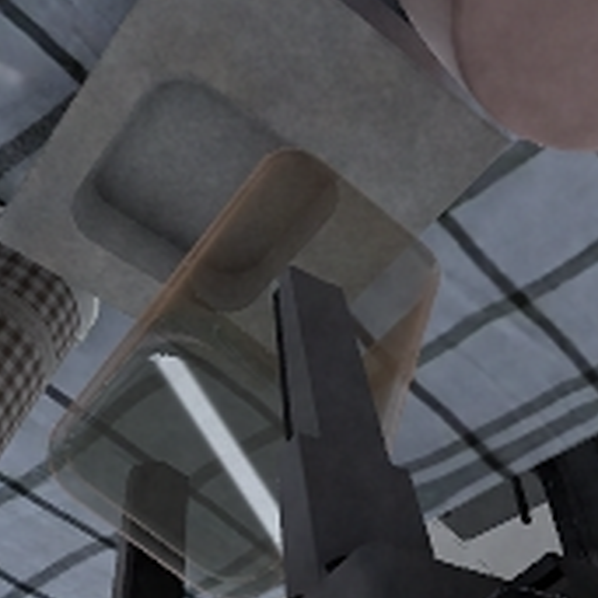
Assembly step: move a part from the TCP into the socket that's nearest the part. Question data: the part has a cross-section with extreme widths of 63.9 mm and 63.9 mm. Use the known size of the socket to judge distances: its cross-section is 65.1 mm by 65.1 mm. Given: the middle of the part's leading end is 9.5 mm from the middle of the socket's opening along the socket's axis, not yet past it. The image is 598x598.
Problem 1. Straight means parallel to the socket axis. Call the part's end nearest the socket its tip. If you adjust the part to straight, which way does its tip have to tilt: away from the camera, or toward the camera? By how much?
Toward the camera, 6 degrees
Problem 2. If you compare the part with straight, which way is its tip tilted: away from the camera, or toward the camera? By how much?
Away from the camera, 6 degrees
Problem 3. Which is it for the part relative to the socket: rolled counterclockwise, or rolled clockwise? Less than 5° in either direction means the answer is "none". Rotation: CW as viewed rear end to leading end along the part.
none
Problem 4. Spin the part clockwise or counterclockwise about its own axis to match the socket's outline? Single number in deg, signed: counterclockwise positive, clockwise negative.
-1
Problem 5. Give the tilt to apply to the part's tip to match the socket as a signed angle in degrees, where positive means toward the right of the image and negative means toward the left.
-13°
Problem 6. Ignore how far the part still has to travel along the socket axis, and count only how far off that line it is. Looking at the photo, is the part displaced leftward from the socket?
No
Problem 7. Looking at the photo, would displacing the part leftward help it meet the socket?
Yes
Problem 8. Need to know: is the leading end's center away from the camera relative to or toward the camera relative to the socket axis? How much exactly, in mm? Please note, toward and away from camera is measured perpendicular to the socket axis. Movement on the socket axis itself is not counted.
away, 12.5 mm
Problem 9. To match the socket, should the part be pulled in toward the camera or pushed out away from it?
Pulled in
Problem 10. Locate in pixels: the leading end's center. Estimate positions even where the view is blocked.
(307, 274)
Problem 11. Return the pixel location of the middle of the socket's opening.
(204, 204)
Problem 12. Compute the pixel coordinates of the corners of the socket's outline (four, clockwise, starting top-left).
(169, 54), (356, 189), (232, 325), (55, 220)
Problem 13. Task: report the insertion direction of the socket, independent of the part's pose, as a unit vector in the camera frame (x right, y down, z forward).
[0.01, -0.54, 0.84]
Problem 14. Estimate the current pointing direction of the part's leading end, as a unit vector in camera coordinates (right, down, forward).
[0.20, -0.41, 0.89]
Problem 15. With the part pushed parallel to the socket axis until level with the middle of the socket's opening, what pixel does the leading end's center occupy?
(308, 257)
